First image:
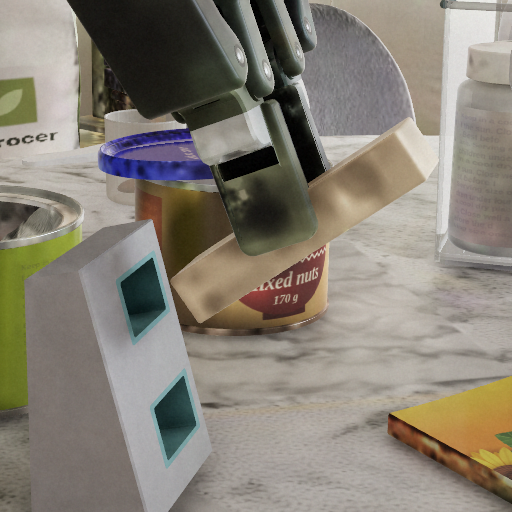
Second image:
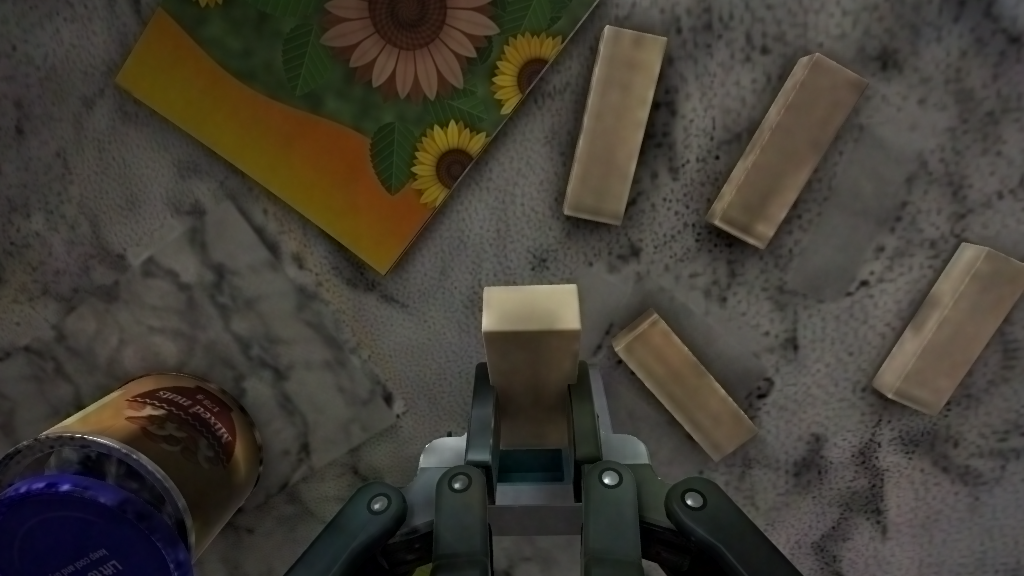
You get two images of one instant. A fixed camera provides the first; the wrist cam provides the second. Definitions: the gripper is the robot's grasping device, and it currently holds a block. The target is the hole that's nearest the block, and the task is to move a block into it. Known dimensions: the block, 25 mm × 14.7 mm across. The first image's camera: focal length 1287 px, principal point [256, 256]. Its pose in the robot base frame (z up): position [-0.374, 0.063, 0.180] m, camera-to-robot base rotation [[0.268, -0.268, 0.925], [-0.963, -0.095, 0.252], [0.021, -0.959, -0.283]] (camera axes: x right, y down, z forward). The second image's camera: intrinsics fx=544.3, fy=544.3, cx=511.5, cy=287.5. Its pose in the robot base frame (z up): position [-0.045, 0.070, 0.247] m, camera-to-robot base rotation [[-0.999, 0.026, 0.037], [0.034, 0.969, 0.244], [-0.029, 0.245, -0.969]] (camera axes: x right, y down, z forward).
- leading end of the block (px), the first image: [197, 289]
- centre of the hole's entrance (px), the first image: [144, 296]
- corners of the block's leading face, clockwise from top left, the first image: [168, 281], [196, 256], [224, 297], [198, 325]
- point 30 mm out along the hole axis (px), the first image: [240, 280]
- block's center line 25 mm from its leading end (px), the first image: [266, 244]
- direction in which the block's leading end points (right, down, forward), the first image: [-0.78, 0.50, 0.37]
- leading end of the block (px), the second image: [535, 430]
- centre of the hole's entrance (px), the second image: [528, 464]
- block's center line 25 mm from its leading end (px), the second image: [534, 398]
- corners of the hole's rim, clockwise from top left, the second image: [494, 449], [561, 448], [564, 481], [492, 482]
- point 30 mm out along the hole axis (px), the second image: [525, 404]
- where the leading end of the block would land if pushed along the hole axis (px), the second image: [536, 465]
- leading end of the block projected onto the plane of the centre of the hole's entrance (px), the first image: [140, 299]

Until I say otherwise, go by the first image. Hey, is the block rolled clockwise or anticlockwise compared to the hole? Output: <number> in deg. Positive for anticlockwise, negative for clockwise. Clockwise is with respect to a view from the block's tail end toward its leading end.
0

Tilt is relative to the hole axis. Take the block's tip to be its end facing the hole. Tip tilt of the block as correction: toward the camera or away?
As correction, the tip should be tilted 5° toward the camera.

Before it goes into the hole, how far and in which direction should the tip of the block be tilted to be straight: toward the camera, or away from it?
5° toward the camera

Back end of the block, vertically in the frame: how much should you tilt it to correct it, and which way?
21°, down

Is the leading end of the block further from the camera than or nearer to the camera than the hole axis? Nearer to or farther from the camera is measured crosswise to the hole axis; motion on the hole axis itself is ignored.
nearer
